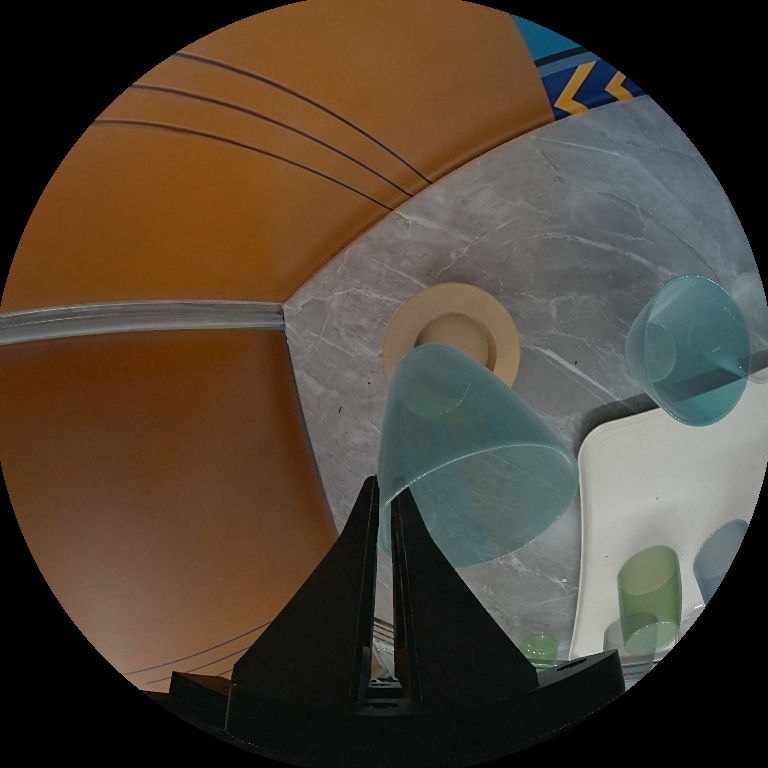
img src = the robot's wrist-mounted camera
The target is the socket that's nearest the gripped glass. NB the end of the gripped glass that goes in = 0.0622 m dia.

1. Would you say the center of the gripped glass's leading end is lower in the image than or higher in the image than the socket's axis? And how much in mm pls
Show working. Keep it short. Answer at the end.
Leading end at [432, 380], socket at [456, 356]
Gap along the axis ≈ 10.0 mm
Pushed straight in, it lands at [430, 377]
Its miss has a component of 21.2 px down in the image
Scale that way ≈ 1.35 px/mm
Offset = 21.2 / 1.35 = 15.7 mm
Answer: lower, 15.7 mm
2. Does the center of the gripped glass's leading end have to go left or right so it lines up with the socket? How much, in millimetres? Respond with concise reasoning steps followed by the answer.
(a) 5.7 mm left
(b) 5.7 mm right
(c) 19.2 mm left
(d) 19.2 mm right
Leading end at [432, 380], socket at [456, 356]
Gap along the axis ≈ 10.0 mm
Pushed straight in, it lands at [430, 377]
Its miss has a component of 25.6 px left
Scale that way ≈ 1.33 px/mm
Offset = 25.6 / 1.33 = 19.2 mm
Answer: d
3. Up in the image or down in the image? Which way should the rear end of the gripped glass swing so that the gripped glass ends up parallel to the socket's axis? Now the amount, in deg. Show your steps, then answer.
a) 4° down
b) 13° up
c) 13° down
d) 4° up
Leading end at [432, 380]
50 mm back along its center line: [448, 422]
If it were straight, that would be at [450, 403]
The difference has a component of 20.6 px down in the image
At about 1.79 px/mm, that's 20.6 / 1.79 = 11.5 mm
Its rear end leans asin(11.5 / 50) = 13° that way, so its leading end points up in the image
Answer: b
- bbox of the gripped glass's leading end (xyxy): [392, 342, 471, 414]
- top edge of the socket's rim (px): [458, 311]
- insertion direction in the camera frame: [-0.02, -0.24, 0.97]
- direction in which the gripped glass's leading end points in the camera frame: [-0.02, -0.46, 0.89]
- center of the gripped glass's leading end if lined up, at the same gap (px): [460, 358]
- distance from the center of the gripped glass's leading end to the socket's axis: 24.9 mm
